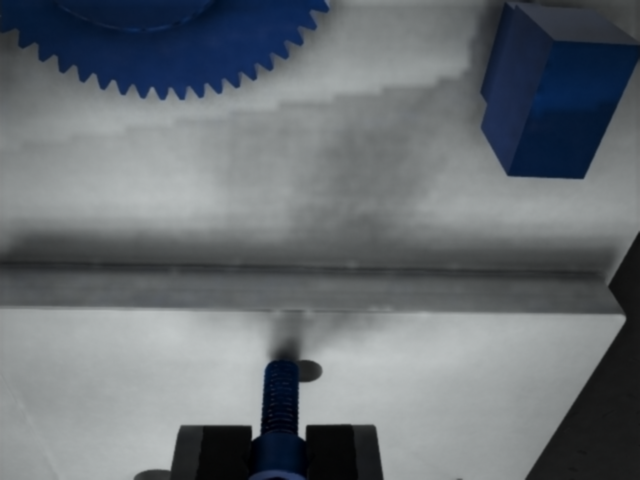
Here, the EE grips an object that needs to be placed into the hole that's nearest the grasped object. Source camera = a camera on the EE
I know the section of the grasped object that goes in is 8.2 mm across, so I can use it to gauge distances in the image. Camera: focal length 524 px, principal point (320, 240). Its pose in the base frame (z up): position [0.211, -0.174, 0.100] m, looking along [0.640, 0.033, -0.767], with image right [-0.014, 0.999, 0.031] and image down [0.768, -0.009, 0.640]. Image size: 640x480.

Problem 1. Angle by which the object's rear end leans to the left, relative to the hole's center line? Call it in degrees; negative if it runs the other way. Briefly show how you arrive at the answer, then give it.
Leading end at (281, 368)
20 mm back along its center line: (278, 446)
If it were straight, that would be at (279, 447)
The difference has a component of 0.8 px to the left
At about 4.73 px/mm, that's 0.8 / 4.73 = 0.2 mm
Its rear end leans asin(0.2 / 20) = 1° that way, so its leading end points to the right
=> +1
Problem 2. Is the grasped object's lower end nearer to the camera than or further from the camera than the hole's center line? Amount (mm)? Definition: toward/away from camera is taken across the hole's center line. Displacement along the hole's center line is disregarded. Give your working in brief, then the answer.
Leading end at (281, 368), hole at (304, 371)
Gap along the axis ≈ 2.4 mm
Pushed straight in, it lands at (282, 360)
Its miss has a component of 11.2 px nearer to the camera
Scale that way ≈ 2.48 px/mm
Offset = 11.2 / 2.48 = 4.5 mm
=> nearer, 4.5 mm
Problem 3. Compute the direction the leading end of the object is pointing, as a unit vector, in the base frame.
[0.01, 0.01, -1.00]
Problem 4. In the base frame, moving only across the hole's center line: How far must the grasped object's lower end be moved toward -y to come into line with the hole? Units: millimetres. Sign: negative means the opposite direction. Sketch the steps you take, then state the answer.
Move to the right ≈ 5.5 mm, along [0.02, 1.00, 0.00]
Move further from the camera ≈ 4.5 mm, along [1.00, -0.02, 0.00]
y: 5.5 × 1.0 + 4.5 × -0.02 = 5.4 mm
=> -5.4
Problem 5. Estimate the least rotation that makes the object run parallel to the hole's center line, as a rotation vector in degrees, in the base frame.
[0, 1, 0]
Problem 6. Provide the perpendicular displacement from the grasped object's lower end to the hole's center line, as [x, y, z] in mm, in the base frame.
[4.6, 5.4, 0.0]
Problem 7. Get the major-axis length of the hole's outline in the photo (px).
35 px
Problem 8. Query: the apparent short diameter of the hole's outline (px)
22 px
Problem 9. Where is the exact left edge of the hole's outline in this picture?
(286, 371)
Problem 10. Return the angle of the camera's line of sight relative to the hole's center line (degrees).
54°
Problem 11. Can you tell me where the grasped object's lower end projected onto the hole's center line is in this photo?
(304, 379)
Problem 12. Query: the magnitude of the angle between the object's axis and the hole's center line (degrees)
1°
